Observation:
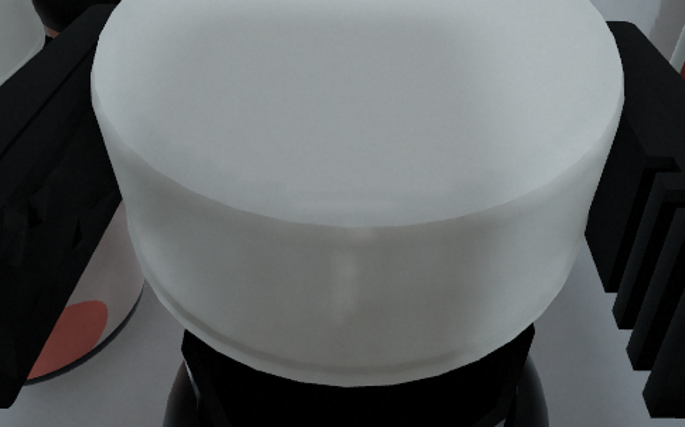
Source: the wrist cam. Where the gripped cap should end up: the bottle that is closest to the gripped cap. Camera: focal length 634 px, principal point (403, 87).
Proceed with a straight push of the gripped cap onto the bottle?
No. Shift the gripped cap 5 mm towards the camera. Then guide it straight on.
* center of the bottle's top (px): (359, 298)
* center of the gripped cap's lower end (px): (362, 168)
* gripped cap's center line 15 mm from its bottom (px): (364, 59)
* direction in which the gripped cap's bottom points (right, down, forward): [-0.05, 0.77, 0.64]
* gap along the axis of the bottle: 18 mm
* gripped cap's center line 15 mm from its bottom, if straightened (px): (364, 58)
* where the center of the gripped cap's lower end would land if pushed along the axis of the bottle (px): (361, 266)
